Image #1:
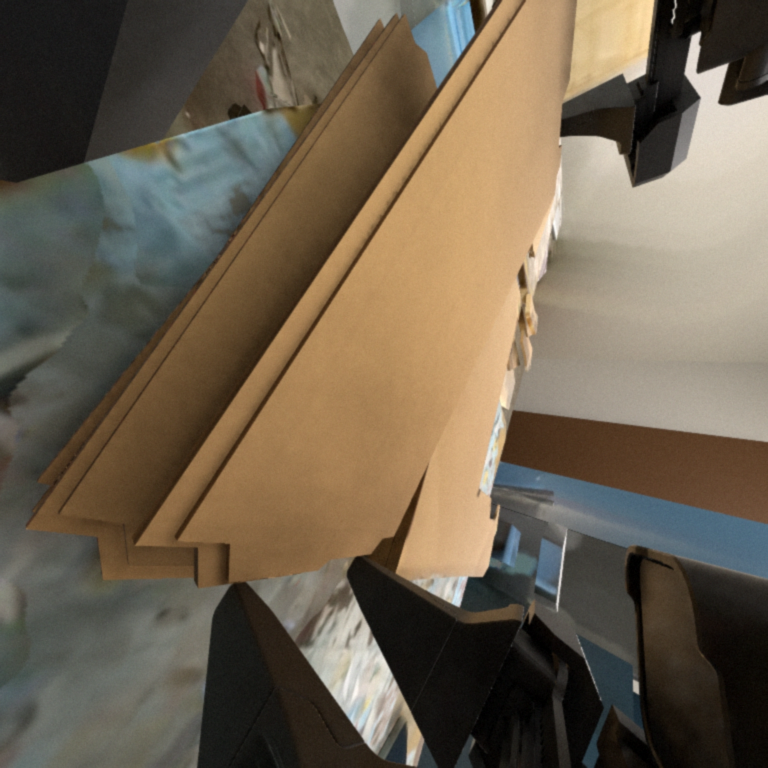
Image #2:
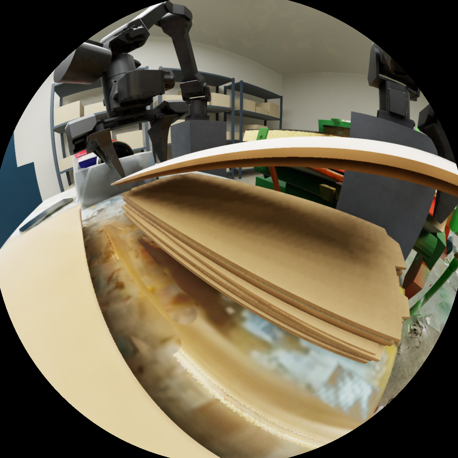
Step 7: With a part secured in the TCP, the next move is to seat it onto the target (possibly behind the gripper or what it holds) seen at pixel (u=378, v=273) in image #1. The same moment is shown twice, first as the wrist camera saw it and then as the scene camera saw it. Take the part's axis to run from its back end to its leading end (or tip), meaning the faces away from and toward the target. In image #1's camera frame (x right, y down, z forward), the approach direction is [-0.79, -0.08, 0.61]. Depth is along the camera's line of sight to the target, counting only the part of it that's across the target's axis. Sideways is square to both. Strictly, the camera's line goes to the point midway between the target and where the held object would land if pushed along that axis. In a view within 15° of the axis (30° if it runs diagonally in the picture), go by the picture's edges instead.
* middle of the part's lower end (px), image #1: [459, 261]
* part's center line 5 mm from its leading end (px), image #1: [468, 261]
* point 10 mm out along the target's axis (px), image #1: [392, 270]
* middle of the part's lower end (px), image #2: [235, 151]
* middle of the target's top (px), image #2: [234, 202]
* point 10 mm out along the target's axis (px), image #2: [235, 191]
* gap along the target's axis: 44.7 mm
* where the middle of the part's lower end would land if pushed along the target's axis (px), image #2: [234, 206]
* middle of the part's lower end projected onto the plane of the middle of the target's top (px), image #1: [387, 276]
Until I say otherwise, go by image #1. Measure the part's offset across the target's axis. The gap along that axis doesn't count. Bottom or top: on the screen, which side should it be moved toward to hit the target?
top
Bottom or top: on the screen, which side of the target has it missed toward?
bottom
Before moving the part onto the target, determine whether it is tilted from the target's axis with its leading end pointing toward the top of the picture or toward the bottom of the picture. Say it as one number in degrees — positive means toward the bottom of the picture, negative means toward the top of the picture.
-11
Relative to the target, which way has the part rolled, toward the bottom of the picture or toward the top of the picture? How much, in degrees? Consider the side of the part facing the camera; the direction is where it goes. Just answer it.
0°
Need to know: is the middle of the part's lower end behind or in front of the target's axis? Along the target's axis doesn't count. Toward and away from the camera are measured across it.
behind
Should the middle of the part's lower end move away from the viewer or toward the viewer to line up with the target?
toward
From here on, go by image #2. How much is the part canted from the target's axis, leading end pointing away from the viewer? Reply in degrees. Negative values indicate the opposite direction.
-1
